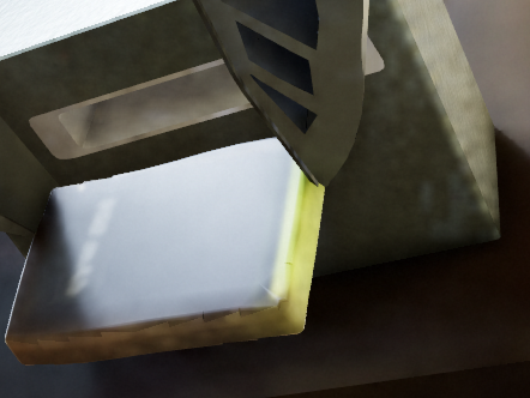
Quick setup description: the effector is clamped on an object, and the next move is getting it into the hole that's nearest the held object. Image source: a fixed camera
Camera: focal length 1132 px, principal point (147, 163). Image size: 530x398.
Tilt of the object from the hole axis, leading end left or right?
left

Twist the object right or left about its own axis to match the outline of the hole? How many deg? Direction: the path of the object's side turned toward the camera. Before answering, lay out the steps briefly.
Across its leading end, its midline runs from (61, 195) to (306, 136)
Matched to the hole, that would run from (63, 197) to (305, 134)
So it's rolled about 1° right
Answer: left, 1°

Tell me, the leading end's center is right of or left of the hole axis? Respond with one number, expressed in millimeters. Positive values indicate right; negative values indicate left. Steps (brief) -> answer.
Leading end at (177, 167), hole at (196, 95)
Gap along the axis ≈ 22.0 mm
Pushed straight in, it lands at (196, 96)
Its miss has a component of 1.0 px right
Scale that way ≈ 4.95 px/mm
Offset = 1.0 / 4.95 = 0.2 mm
Answer: 0.2

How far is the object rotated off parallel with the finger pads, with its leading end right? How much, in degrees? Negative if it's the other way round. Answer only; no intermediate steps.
-3

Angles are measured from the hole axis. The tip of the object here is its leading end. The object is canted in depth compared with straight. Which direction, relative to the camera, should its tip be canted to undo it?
Away from the camera

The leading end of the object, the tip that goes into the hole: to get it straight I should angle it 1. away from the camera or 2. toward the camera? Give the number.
1
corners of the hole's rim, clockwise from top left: (55, 115), (329, 31), (349, 74), (80, 151)
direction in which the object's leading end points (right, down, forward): [0.13, -0.75, 0.64]
